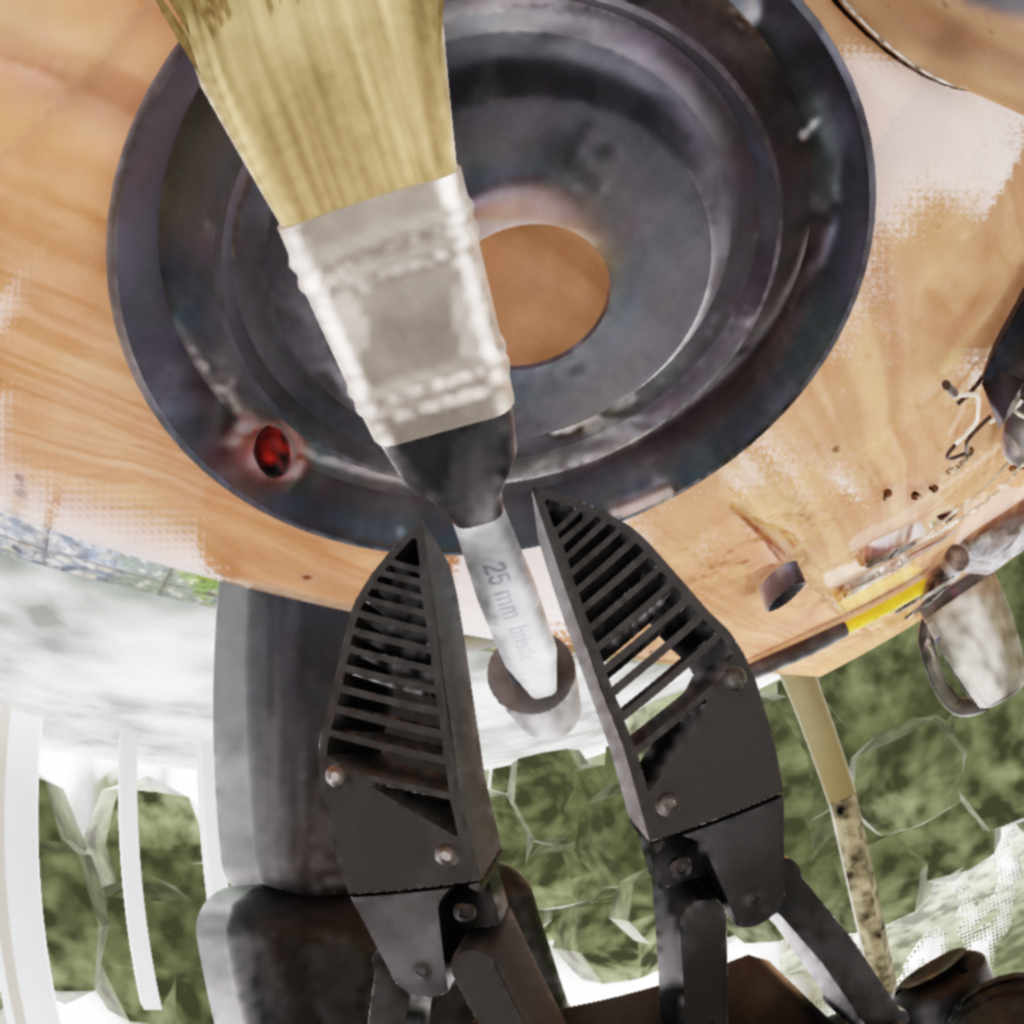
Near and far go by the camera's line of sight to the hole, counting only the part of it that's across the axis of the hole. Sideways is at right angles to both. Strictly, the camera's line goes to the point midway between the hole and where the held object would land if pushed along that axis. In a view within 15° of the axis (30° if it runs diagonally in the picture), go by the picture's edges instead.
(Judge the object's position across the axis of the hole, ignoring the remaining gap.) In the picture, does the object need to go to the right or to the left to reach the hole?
It needs to go to the left.
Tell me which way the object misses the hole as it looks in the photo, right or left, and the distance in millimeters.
Right, 1.3 millimeters
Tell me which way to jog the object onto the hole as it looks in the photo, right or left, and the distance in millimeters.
Left, 1.3 millimeters
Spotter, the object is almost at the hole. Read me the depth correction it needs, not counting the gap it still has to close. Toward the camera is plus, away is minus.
-8.4 mm
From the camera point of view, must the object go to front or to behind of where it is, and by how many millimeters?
To behind, 8.4 mm
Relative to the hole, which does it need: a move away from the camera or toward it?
away
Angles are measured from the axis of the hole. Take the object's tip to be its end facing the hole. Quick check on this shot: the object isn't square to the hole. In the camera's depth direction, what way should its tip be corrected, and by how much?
Away from the camera, 6°
